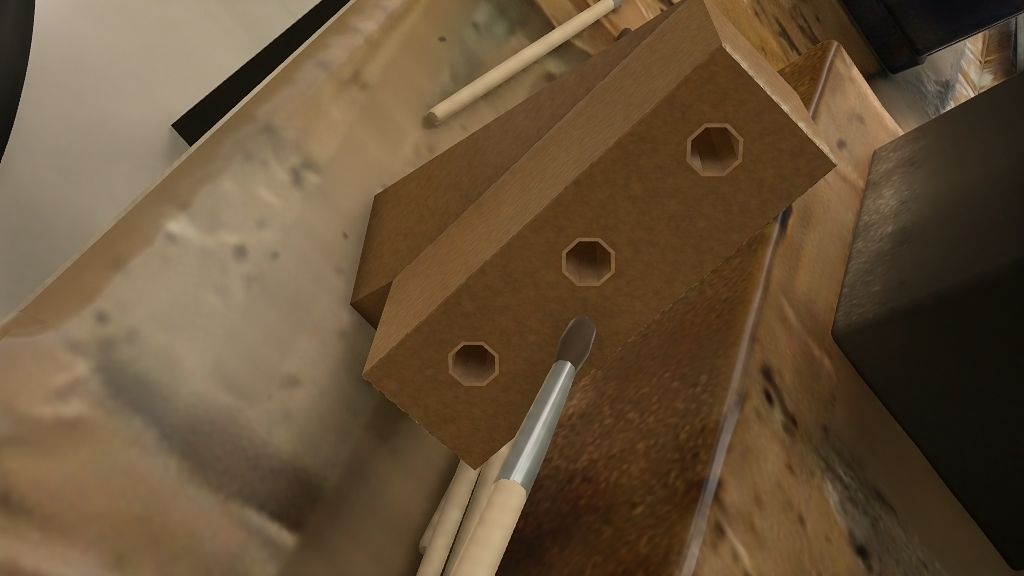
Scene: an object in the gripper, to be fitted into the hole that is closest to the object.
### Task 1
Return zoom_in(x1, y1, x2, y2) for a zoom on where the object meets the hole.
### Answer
zoom_in(500, 210, 680, 390)
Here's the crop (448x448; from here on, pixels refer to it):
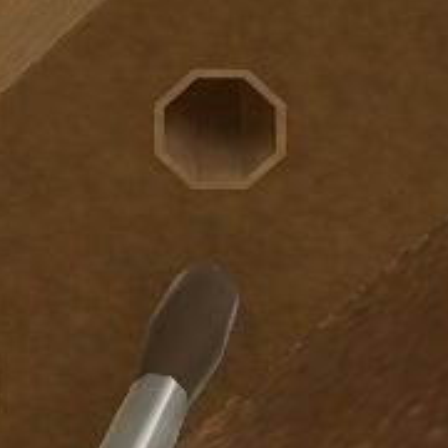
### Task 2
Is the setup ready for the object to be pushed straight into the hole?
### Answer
No. Swing the object's back end 14.5° right and 7.6° towards the camera, pivoting on its leading end. Then push it straight in.
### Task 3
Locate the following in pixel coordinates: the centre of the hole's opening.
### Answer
[220, 129]
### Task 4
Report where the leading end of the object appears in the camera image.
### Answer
[218, 266]
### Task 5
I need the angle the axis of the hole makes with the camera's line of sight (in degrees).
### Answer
24.3
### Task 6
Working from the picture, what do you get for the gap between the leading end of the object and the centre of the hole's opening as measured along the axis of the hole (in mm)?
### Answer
26.6
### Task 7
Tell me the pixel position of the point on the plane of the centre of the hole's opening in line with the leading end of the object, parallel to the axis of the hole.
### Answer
[216, 131]
